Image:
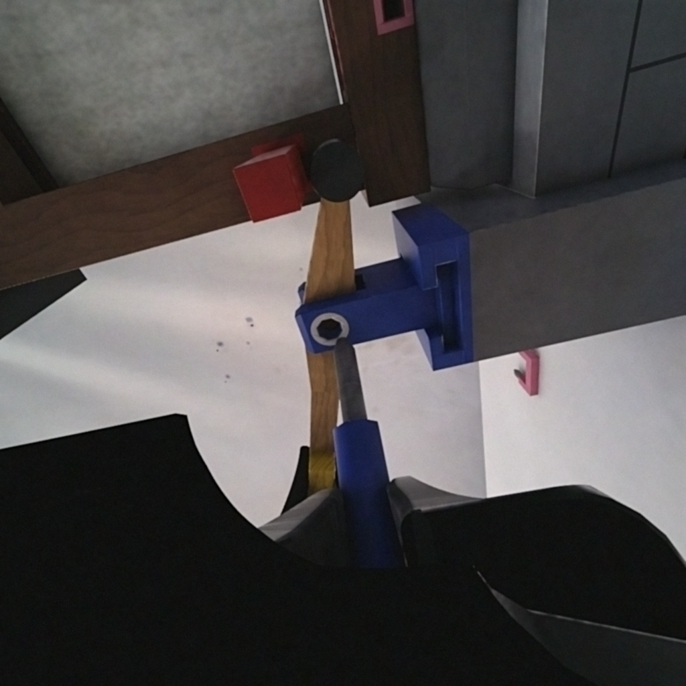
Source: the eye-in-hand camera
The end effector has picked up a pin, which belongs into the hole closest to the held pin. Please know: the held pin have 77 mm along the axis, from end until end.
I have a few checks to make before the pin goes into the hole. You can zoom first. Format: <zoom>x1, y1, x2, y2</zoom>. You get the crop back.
<zoom>260, 260, 400, 400</zoom>
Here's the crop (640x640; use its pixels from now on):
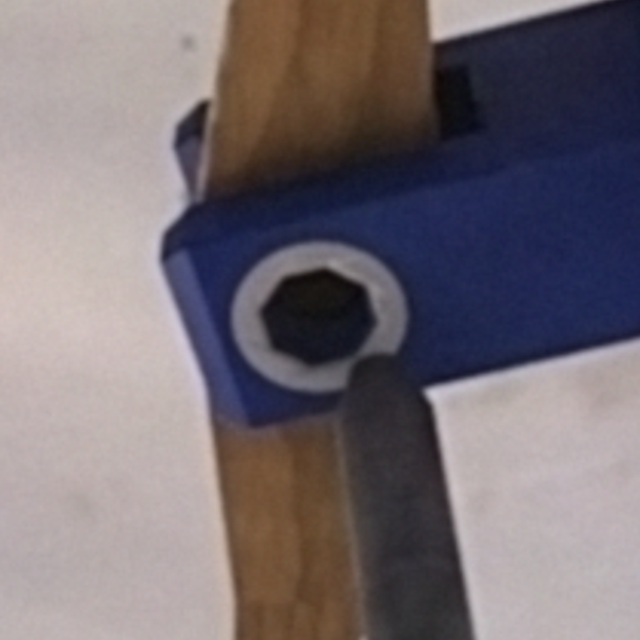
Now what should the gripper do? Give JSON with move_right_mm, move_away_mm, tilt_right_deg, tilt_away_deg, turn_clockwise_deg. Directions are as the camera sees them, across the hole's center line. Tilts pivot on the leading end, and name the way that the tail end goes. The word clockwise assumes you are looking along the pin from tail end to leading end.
{"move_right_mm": -4.4, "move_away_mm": 1.0, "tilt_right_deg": -2, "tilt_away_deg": -21, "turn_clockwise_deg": 0}
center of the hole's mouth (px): (319, 318)
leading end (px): (377, 366)
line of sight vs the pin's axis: 54 degrees
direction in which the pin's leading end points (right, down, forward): [-0.13, -0.81, 0.58]
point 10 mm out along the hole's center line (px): (323, 382)
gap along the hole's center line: 9.9 mm
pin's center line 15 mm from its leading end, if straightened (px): (391, 479)
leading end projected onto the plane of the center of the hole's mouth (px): (369, 304)
